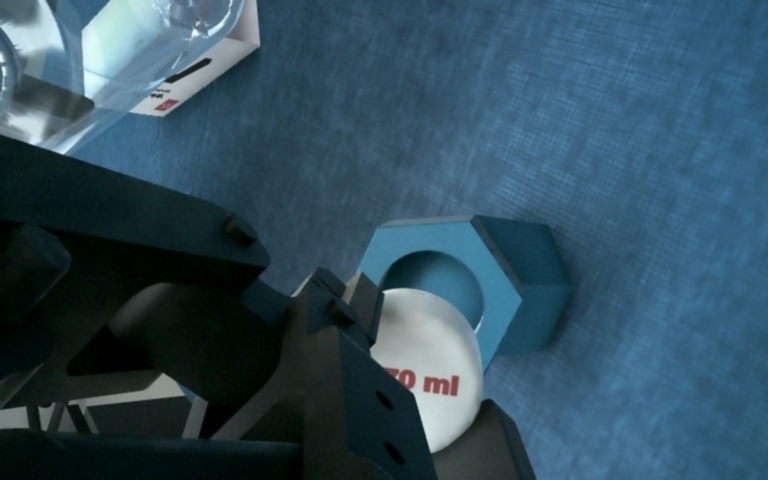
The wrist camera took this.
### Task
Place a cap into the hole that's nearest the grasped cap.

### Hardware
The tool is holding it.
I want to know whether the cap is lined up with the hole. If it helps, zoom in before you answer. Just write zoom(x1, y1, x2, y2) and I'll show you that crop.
zoom(280, 180, 580, 480)
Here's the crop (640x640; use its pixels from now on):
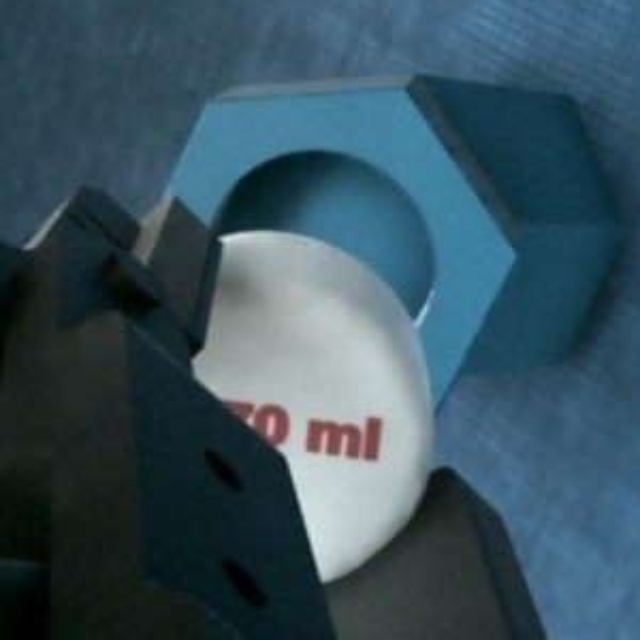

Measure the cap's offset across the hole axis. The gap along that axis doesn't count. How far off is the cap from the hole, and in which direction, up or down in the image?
1.5 mm up

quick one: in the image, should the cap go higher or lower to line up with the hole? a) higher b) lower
b

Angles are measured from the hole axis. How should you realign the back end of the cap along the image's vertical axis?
Tilt it up

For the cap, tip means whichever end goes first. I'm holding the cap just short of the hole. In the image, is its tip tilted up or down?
Up

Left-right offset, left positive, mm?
-2.9 mm

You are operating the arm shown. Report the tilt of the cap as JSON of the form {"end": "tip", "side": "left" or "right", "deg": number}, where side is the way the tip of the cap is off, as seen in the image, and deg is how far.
{"end": "tip", "side": "left", "deg": 5}
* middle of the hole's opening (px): (318, 264)
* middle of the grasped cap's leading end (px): (274, 373)
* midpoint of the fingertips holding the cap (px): (258, 443)
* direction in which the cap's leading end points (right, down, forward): [0.09, -0.23, 0.97]
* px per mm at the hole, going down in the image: 6.5

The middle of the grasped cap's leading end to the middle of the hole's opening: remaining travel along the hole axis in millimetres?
Can't tell exactly when looking along the axis: probably 50 to 73 mm. A side view would settle it.
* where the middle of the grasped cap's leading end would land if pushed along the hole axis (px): (338, 255)
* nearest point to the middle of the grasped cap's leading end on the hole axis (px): (247, 385)
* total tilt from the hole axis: 9°
